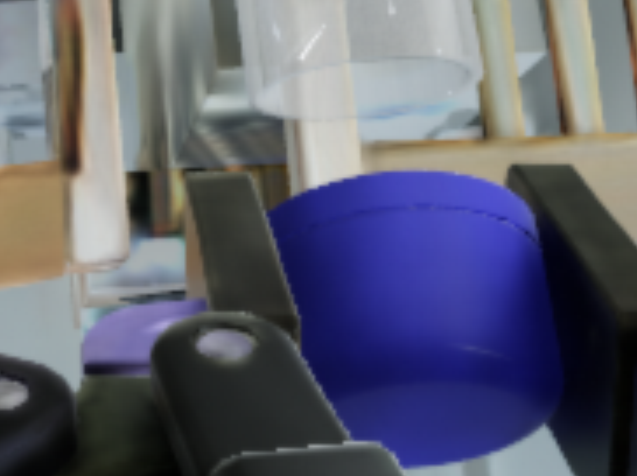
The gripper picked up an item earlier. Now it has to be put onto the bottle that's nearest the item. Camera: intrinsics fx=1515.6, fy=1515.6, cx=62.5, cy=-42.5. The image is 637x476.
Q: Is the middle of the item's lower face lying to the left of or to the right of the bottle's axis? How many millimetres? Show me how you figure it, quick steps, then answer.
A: Leading end at (387, 240), bottle at (364, 89)
Gap along the axis ≈ 16.4 mm
Pushed straight on, it lands at (364, 89)
Its miss has a component of 0.2 px to the right
Scale that way ≈ 9.39 px/mm
Offset = 0.2 / 9.39 = 0.0 mm
Final answer: 0.0 mm
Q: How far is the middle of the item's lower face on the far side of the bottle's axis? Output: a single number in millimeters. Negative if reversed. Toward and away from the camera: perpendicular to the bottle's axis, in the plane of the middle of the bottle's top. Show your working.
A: Leading end at (387, 240), bottle at (364, 89)
Gap along the axis ≈ 16.4 mm
Pushed straight on, it lands at (364, 89)
Its miss has a component of 0.7 px further from the camera
Scale that way ≈ 2.44 px/mm
Offset = 0.7 / 2.44 = 0.3 mm
Final answer: 0.3
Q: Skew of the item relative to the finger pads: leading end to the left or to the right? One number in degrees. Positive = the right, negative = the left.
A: 0
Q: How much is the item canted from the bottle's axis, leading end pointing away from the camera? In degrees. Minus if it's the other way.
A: 17
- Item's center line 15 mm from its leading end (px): (409, 378)
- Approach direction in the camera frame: [-0.07, -0.93, 0.36]
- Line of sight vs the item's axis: 63 degrees
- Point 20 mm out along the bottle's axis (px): (392, 274)
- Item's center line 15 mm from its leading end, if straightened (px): (409, 388)
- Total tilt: 17 degrees
